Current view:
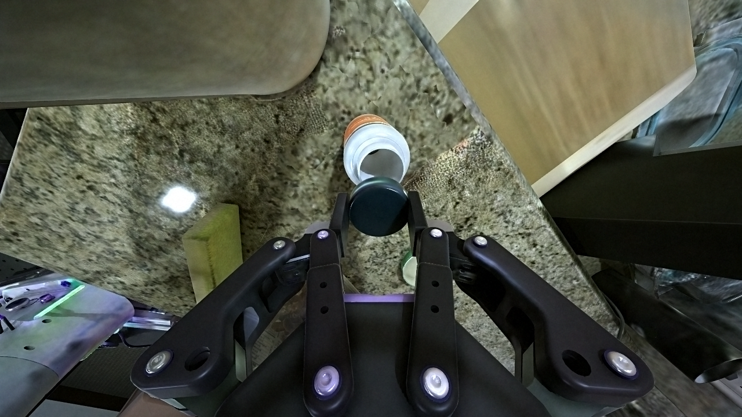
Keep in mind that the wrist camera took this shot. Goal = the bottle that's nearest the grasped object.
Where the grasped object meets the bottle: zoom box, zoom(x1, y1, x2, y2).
zoom(270, 100, 450, 280)
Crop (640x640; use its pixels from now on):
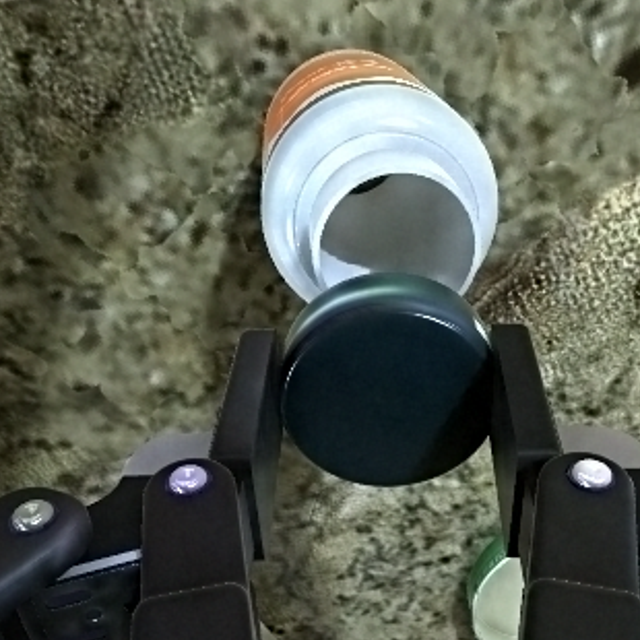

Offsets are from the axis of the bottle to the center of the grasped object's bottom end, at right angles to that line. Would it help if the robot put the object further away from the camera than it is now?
No

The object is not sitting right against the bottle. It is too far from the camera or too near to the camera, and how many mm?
Too far from the camera, by 19.1 mm.

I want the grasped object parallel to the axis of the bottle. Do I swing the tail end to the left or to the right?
right

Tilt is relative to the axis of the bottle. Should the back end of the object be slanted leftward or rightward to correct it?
It should be slanted rightward.

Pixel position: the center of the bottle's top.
(397, 252)

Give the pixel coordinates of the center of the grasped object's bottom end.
(387, 365)

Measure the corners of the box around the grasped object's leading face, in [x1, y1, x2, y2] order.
[282, 270, 491, 447]

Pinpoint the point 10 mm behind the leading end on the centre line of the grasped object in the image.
(389, 395)

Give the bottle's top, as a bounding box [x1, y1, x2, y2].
[312, 165, 481, 329]

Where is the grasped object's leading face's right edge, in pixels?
(489, 337)

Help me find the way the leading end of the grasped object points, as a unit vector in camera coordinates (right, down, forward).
[-0.01, -0.56, 0.83]

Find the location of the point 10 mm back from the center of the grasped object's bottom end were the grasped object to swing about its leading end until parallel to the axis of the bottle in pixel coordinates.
(394, 391)

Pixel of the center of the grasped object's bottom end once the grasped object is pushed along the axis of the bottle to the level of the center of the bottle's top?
(383, 353)
